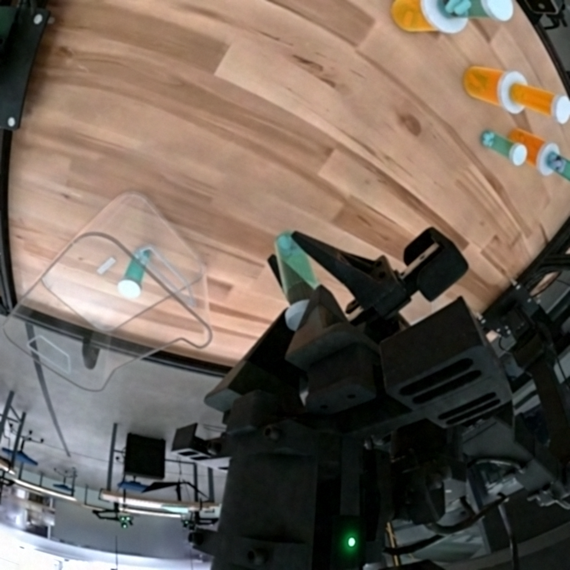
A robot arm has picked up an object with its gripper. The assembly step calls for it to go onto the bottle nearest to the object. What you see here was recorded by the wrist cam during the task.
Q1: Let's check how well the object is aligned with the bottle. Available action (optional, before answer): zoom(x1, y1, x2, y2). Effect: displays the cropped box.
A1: zoom(250, 260, 350, 360)
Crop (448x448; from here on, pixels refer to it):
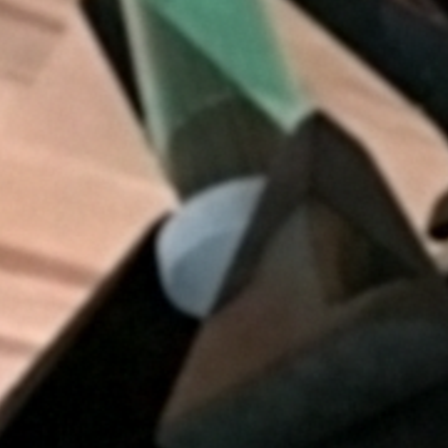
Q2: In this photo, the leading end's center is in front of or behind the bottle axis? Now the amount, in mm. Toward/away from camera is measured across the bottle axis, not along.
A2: 3 mm behind
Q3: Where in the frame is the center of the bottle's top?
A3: (236, 151)
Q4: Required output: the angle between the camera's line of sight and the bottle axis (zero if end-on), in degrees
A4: 45
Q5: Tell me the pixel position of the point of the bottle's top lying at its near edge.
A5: (220, 94)
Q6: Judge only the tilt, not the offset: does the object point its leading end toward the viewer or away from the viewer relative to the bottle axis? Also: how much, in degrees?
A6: 8° toward
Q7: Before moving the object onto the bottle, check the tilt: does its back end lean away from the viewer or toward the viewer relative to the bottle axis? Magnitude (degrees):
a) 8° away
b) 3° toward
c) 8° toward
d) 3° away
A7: a
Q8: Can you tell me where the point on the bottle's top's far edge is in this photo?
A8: (250, 204)
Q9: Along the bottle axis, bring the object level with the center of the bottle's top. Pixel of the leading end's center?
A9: (236, 164)
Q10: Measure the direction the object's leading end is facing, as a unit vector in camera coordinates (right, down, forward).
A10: [-0.11, -0.77, 0.63]
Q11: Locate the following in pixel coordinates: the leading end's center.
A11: (254, 233)
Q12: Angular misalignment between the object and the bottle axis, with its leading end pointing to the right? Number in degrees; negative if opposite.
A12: +4
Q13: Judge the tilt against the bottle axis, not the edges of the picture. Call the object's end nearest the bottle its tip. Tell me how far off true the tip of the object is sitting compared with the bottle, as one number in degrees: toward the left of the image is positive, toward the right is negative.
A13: -4°
